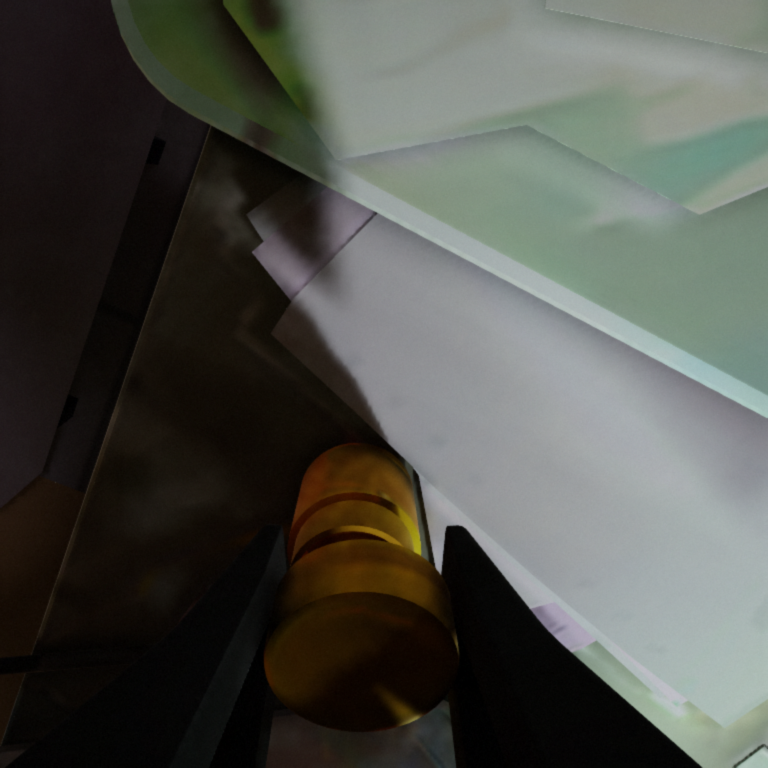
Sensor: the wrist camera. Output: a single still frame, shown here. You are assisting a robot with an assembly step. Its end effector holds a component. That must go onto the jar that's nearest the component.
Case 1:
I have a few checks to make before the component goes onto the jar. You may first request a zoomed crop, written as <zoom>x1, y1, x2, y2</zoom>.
<zoom>200, 320, 600, 720</zoom>
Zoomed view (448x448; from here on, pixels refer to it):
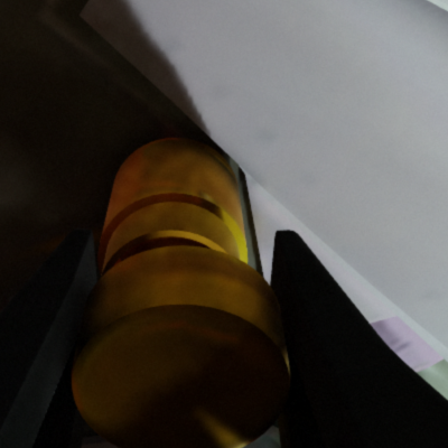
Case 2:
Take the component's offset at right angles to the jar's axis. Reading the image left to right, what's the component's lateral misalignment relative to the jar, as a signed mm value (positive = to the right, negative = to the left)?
+1.9 mm
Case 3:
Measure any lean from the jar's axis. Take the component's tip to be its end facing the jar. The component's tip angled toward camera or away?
toward
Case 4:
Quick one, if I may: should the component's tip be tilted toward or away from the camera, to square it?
Away
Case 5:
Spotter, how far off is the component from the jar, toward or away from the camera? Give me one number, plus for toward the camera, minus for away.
+6.7 mm
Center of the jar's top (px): (171, 294)
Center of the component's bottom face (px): (182, 325)
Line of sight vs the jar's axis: 35 deg
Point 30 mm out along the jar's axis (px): (164, 436)
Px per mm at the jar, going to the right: 5.9
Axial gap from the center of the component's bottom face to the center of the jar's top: 16.8 mm
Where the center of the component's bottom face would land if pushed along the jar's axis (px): (183, 259)
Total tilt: 7 deg
